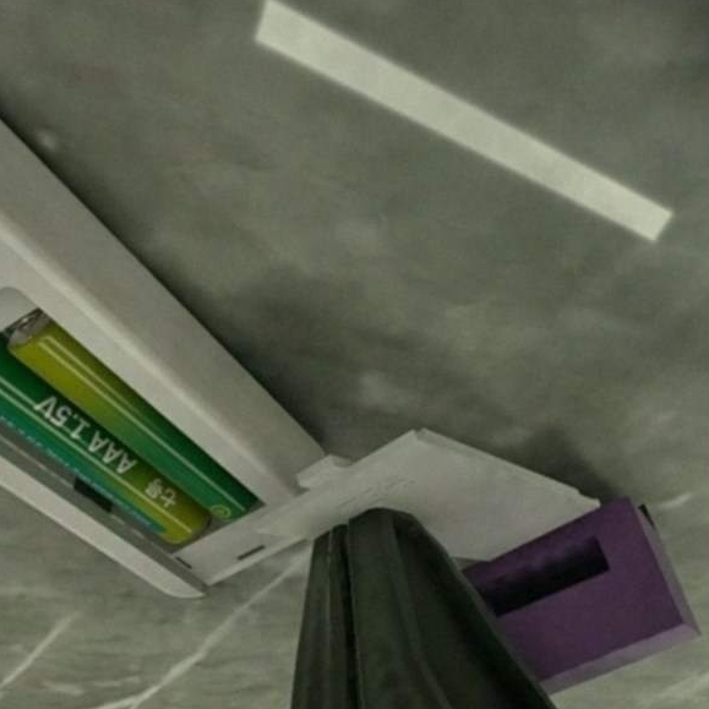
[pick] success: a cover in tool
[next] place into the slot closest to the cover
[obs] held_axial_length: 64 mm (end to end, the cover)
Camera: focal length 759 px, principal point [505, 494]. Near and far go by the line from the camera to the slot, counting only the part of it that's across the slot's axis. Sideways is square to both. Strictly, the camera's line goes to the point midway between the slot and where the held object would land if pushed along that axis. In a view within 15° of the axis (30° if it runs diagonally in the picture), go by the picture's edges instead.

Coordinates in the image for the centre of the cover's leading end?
[543, 531]

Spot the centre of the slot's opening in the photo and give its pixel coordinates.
[532, 582]

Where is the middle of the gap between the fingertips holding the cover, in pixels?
[428, 561]

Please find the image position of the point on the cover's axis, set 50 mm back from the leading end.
[387, 494]

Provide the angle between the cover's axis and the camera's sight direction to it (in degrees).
23 deg

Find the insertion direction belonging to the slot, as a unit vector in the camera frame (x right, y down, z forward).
[0.32, 0.22, 0.92]

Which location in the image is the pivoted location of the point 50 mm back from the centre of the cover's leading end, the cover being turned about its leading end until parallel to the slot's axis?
[431, 457]

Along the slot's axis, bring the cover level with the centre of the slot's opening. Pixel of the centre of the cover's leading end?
[546, 532]

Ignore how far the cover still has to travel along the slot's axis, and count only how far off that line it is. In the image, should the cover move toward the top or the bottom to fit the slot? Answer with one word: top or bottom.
bottom

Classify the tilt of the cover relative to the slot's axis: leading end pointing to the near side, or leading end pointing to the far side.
Near side

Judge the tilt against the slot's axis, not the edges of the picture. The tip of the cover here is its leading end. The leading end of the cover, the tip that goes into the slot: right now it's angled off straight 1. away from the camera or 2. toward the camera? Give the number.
2

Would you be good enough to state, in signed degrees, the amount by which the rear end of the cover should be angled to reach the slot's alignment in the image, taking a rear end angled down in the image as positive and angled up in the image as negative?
-8°

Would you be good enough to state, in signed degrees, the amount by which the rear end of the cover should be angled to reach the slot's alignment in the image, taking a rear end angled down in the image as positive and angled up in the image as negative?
-8°
